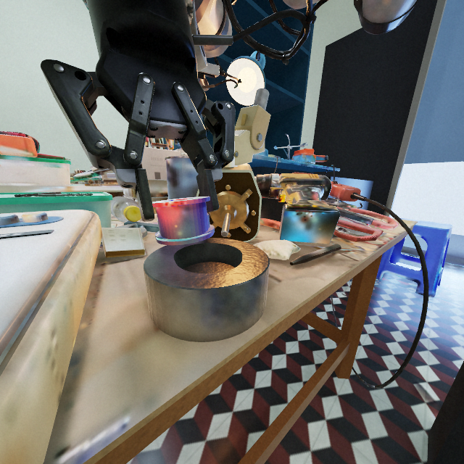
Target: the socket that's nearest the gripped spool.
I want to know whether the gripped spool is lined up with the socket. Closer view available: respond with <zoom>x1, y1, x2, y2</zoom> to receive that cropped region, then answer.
<zoom>120, 150, 290, 320</zoom>
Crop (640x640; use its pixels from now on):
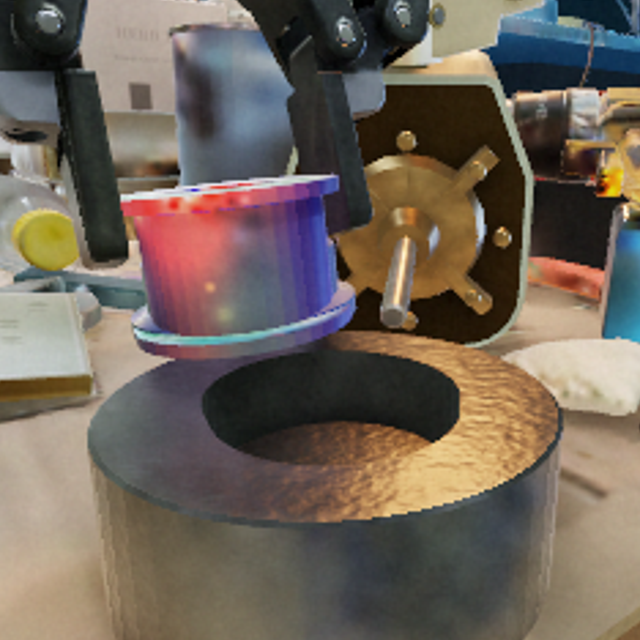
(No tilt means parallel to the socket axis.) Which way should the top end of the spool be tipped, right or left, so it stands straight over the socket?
It should be tipped right.
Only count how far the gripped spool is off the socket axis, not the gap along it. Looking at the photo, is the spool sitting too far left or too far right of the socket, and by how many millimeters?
Too far left, 18.9 mm
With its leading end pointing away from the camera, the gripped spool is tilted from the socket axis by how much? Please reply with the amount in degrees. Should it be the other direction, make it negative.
-2
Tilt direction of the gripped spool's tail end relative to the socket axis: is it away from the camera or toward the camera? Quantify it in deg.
away, 2 deg
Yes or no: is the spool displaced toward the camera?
No
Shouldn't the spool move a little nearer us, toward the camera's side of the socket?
Yes
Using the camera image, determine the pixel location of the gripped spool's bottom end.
(249, 322)
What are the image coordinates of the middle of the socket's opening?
(335, 396)
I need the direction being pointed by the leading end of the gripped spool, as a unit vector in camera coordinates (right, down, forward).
[0.09, 0.96, 0.25]
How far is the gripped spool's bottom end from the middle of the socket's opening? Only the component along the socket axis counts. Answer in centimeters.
0.84 cm
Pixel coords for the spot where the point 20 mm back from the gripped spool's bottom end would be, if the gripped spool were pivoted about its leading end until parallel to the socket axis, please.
(245, 242)
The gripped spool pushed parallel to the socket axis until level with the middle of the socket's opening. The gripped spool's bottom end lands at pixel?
(250, 354)
